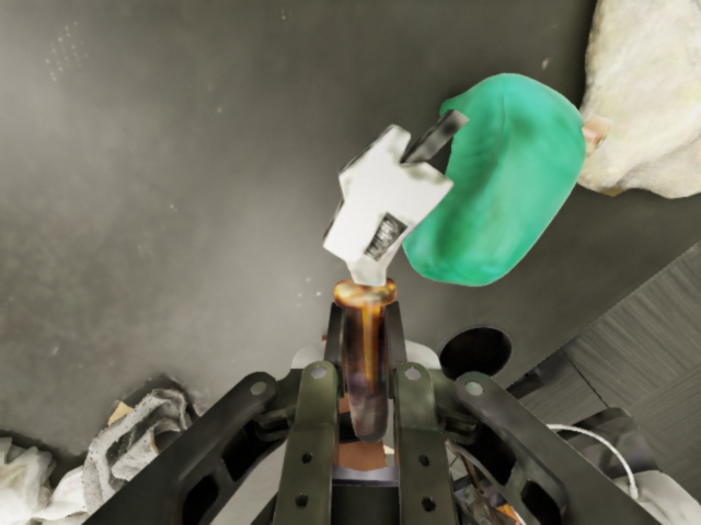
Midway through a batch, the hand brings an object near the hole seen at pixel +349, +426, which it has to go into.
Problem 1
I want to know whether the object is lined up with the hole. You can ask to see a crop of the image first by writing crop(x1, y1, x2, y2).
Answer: crop(300, 350, 460, 510)
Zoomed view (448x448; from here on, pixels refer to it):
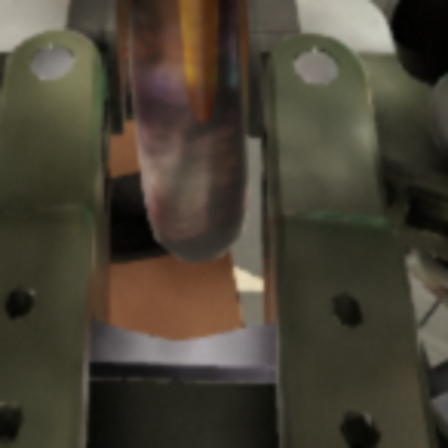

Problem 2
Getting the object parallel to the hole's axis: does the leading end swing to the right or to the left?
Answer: right

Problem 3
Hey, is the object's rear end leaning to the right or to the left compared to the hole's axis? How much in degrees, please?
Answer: right, 6 degrees

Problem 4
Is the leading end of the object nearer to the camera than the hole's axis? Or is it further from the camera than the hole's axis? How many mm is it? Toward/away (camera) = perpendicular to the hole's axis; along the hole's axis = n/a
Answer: nearer, 12 mm

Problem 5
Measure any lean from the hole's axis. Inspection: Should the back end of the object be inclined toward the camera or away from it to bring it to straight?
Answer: The back end should be inclined 2° away from the camera.

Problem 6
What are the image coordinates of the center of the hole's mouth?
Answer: x=139, y=214

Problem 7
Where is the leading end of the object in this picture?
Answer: x=199, y=245

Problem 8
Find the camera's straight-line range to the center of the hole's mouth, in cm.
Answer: 21.9 cm

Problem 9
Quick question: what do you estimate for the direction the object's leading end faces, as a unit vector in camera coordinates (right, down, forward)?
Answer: [0.05, 0.89, 0.46]

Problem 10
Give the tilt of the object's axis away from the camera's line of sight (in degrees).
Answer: 32 degrees

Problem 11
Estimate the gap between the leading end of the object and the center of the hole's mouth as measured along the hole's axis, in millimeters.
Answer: 2 mm

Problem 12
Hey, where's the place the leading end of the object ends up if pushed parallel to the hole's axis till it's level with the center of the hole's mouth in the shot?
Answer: x=200, y=251
